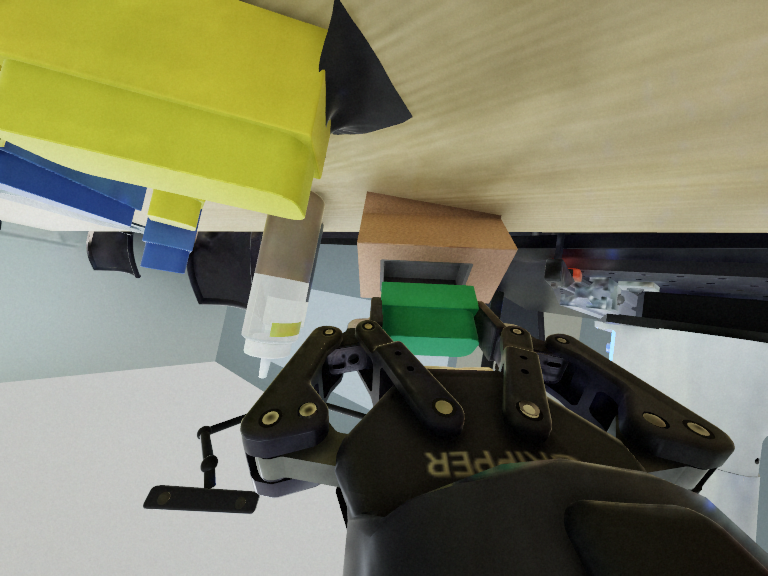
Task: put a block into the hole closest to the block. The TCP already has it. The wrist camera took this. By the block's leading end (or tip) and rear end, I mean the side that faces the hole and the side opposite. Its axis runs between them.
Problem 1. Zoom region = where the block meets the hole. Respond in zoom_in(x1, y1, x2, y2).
zoom_in(360, 220, 520, 380)
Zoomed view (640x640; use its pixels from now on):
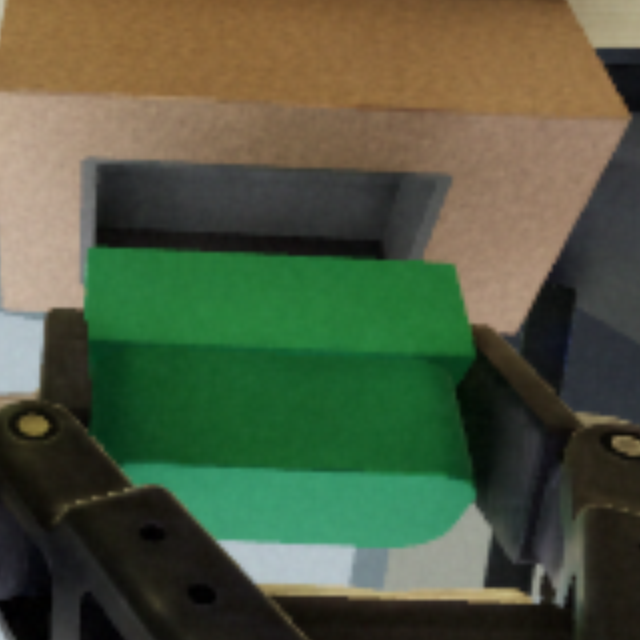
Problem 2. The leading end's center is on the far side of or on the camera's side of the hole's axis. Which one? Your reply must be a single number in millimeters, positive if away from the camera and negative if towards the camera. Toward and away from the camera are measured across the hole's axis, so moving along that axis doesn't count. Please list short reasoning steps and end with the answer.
Leading end at x=257, y=308, hole at x=254, y=233
Gap along the axis ≈ 23.5 mm
Pushed straight in, it lands at x=248, y=219
Its miss has a component of 15.0 px towards the camera
Scale that way ≈ 3.58 px/mm
Offset = 15.0 / 3.58 = 4.2 mm
=> -4.2
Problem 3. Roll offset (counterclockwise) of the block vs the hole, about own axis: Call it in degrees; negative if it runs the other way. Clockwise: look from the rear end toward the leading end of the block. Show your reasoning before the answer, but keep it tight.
Across its leading end, its midline runs from x=84, y=300 to x=429, y=315
Matched to the hole, that would run from x=84, y=301 to x=429, y=314
So it's rolled about 0°
=> 0
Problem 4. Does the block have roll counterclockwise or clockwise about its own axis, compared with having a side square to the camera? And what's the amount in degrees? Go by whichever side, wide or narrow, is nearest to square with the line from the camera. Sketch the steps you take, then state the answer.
Across its leading end, its midline runs from x=84, y=300 to x=429, y=315
Square to the camera, that would run from x=87, y=321 to x=436, y=293
So it's rolled about 12° clockwise
=> 12 degrees clockwise
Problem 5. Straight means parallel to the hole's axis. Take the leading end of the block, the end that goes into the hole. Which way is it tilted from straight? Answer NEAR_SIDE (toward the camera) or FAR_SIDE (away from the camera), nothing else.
NEAR_SIDE
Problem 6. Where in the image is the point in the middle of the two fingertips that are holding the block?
x=259, y=352
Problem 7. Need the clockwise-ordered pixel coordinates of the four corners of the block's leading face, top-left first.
x=86, y=246, x=457, y=263, x=404, y=361, x=82, y=347
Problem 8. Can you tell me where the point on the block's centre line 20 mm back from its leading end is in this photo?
x=265, y=404
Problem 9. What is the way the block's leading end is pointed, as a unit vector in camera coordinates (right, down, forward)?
[0.03, -0.79, 0.61]
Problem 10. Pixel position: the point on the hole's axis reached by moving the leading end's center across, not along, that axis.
x=263, y=322
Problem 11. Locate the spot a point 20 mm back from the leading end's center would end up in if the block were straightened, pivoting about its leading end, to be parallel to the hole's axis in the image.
x=266, y=397
